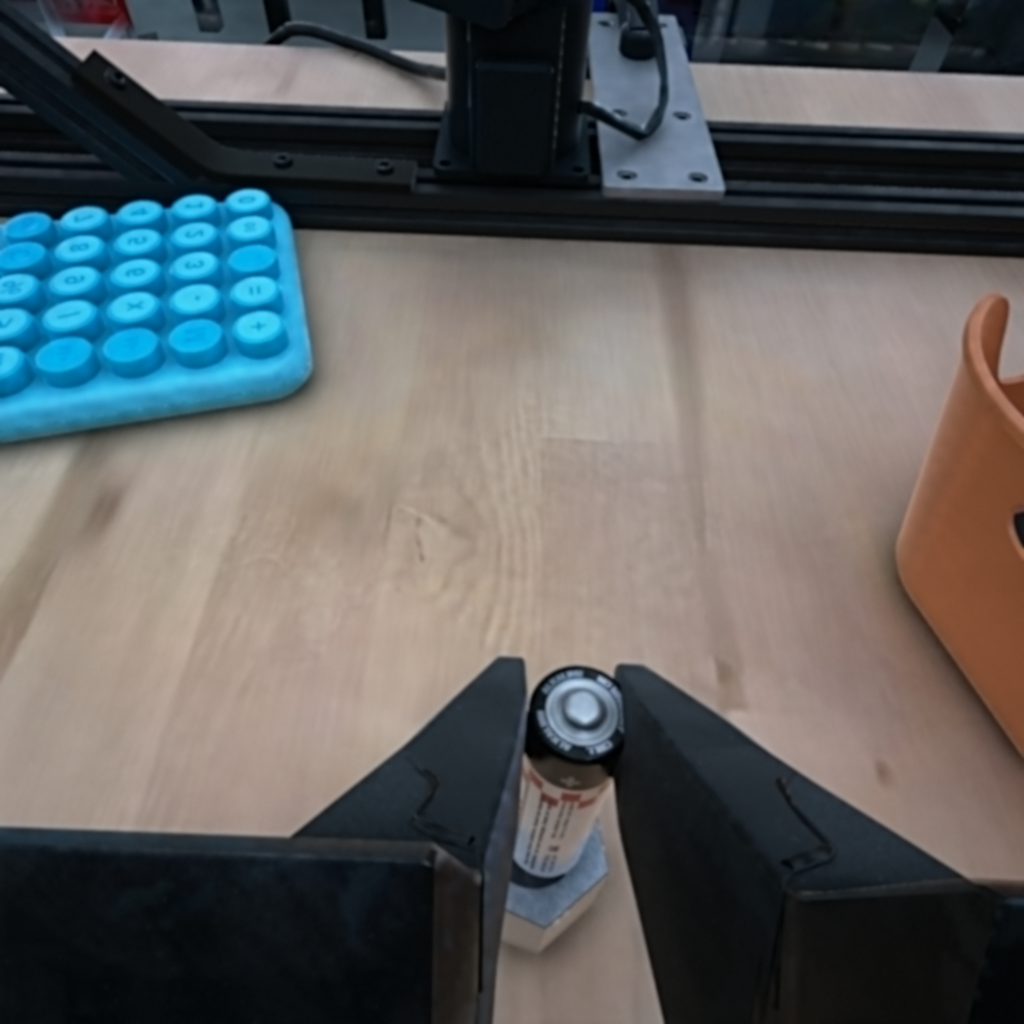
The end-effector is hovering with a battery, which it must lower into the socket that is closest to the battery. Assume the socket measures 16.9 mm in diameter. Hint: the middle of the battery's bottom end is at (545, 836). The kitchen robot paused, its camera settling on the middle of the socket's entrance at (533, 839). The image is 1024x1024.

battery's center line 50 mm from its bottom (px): (583, 707)
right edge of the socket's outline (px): (578, 839)
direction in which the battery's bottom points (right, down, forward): [-0.07, 0.66, 0.74]
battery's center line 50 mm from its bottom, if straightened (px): (568, 733)
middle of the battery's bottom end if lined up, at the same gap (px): (534, 832)
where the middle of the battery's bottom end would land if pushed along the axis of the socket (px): (543, 843)

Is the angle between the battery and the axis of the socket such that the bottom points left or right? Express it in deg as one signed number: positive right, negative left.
-2

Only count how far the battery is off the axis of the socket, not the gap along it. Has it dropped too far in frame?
Yes

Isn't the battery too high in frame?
No

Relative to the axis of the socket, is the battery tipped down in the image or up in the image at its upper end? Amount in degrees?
up, 4°
